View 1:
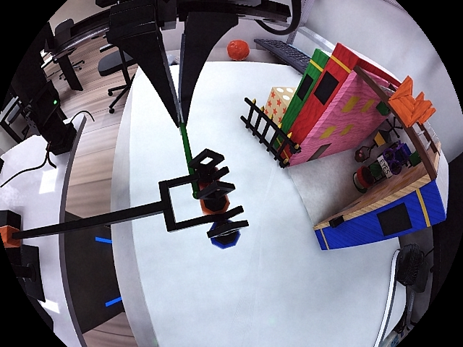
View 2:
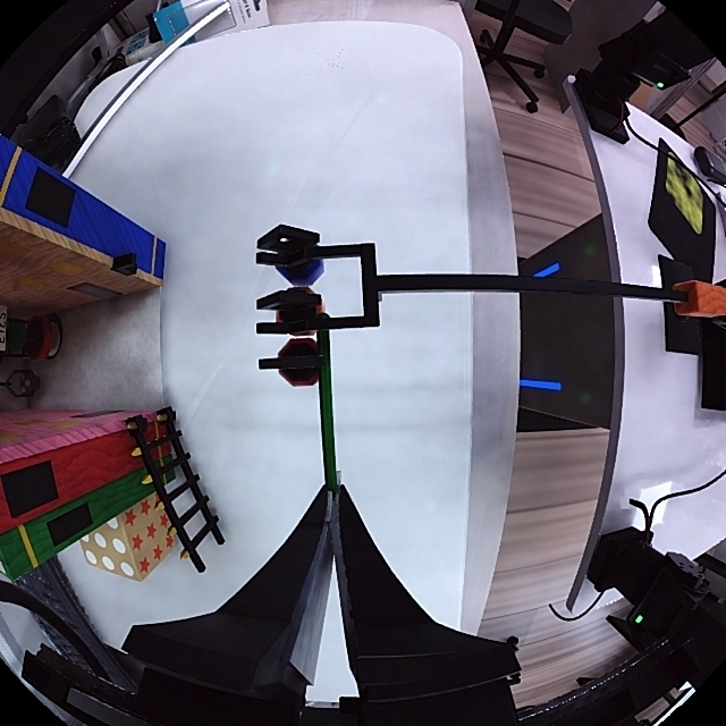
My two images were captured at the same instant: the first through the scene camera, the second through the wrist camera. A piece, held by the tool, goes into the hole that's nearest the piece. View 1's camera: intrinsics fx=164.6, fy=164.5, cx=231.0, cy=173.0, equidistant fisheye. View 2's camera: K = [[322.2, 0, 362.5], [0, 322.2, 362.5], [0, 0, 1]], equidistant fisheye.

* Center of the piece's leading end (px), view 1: (198, 199)
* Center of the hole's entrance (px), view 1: (215, 188)
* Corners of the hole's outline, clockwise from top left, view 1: (202, 191), (215, 183), (227, 185), (214, 193)
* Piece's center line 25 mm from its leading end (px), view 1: (189, 161)
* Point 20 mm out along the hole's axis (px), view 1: (204, 154)
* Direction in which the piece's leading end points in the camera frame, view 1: [0.31, 0.83, -0.47]
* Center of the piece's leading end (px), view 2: (322, 312)
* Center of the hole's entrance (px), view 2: (288, 306)
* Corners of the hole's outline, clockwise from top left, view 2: (268, 308), (283, 303), (309, 305), (292, 310)
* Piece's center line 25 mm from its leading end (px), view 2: (325, 391)
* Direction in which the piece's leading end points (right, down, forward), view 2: [-0.03, -1.00, -0.08]
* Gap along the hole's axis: 1 mm
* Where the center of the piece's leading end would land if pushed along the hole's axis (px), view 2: (322, 310)
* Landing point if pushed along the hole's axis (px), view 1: (198, 200)
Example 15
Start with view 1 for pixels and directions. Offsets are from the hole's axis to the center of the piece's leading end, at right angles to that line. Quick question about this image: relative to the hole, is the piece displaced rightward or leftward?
It's displaced leftward.
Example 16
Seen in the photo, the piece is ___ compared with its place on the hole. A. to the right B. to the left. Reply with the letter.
B
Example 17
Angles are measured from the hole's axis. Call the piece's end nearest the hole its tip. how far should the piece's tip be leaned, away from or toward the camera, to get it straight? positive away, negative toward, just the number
+3.7°
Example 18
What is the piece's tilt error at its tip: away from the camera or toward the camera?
The tip is off by 3.7° toward the camera.
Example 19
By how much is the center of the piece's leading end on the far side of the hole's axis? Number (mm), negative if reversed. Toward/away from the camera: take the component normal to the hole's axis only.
10
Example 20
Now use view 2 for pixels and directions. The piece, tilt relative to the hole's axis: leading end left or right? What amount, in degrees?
0.4 degrees right
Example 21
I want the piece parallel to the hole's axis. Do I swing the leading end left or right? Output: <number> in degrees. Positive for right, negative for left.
-0.4
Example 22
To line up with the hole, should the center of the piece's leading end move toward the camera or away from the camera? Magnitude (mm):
9 mm toward
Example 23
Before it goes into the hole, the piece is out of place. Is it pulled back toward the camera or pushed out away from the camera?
Pushed out
